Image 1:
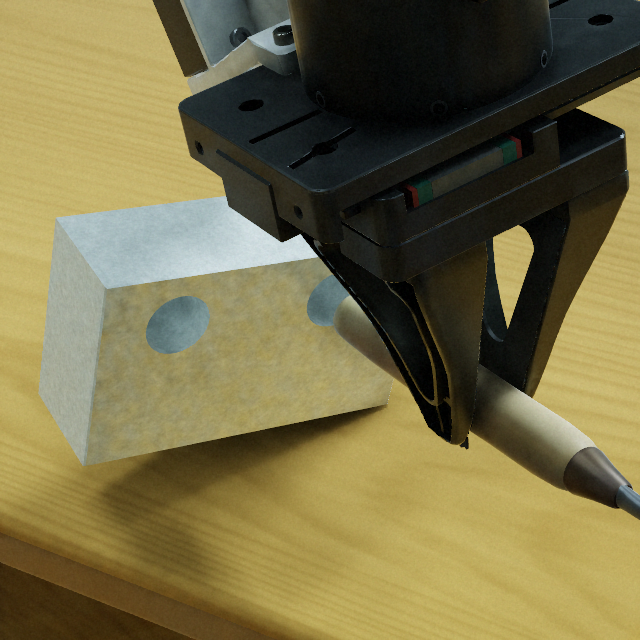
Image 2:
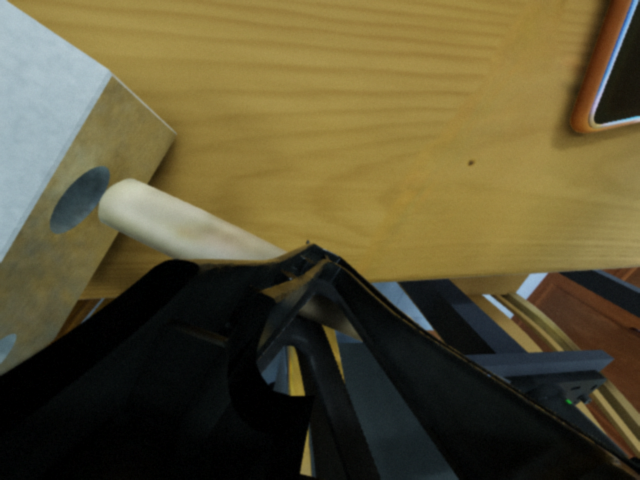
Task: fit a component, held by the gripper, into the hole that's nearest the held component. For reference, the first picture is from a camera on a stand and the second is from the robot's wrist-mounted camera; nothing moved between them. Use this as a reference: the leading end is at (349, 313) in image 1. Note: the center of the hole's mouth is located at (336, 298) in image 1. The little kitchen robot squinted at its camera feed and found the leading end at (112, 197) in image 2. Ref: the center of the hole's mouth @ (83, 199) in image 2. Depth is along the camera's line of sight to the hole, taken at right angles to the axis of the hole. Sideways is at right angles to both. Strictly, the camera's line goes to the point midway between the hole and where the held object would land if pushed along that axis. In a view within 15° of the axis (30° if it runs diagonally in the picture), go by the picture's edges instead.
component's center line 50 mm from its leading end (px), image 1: (455, 384)
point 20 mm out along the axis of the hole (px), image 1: (371, 339)
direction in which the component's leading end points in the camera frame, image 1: [-0.54, -0.38, 0.75]
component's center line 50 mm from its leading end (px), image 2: (284, 279)
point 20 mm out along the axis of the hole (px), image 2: (170, 238)
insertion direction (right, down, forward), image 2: [-0.77, -0.47, -0.43]
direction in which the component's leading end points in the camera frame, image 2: [-0.85, -0.46, -0.24]
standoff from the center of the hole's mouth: 3.9 mm
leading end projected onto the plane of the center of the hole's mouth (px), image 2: (95, 189)
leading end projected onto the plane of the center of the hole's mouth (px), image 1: (342, 305)
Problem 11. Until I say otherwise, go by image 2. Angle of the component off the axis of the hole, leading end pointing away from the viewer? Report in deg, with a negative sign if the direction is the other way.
12
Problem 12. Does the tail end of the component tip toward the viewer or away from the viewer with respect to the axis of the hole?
toward
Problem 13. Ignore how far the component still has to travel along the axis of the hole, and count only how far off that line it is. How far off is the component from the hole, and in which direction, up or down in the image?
3.4 mm up
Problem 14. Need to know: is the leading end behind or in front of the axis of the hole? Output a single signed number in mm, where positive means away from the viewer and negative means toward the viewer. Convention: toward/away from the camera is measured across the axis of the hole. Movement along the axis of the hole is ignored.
2.0
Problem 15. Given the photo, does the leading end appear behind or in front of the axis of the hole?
behind
